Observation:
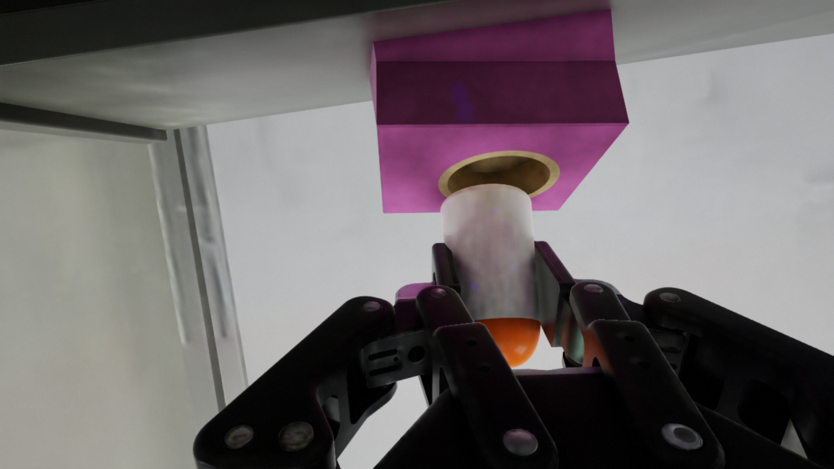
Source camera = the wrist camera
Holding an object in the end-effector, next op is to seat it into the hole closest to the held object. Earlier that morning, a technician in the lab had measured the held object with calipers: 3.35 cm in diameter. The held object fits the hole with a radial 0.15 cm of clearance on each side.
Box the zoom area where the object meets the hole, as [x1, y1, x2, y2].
[350, 130, 670, 450]
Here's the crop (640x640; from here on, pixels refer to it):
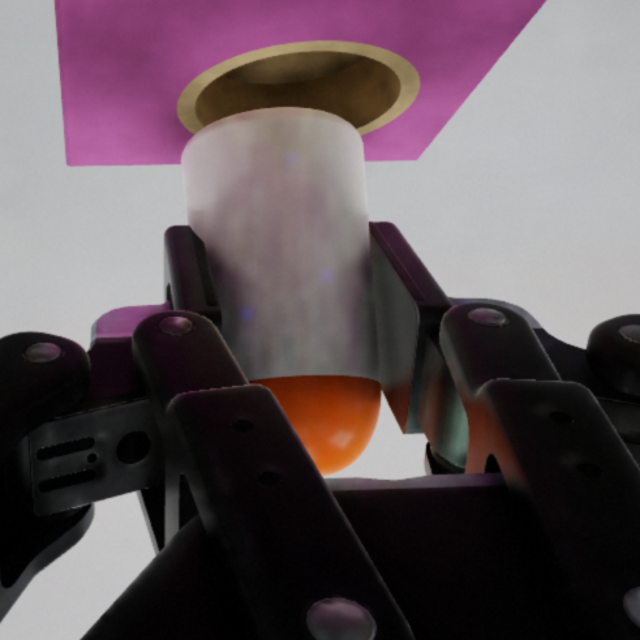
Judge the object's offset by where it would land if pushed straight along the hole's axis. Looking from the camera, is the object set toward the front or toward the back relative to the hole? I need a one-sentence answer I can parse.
It is set toward the back.
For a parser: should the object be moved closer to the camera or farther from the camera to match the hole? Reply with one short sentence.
It should be moved closer to the camera.
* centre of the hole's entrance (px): (296, 102)
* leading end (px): (269, 142)
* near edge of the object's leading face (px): (264, 103)
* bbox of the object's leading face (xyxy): [183, 101, 358, 176]
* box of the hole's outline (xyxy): [195, 51, 400, 144]
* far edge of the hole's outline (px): (298, 143)
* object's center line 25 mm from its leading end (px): (281, 270)
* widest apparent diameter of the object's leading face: 175 px
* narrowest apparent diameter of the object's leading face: 72 px
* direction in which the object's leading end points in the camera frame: [-0.03, -0.93, 0.36]
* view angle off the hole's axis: 64 degrees
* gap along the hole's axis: 4 mm
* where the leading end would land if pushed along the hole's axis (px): (267, 123)
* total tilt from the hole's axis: 1 degree
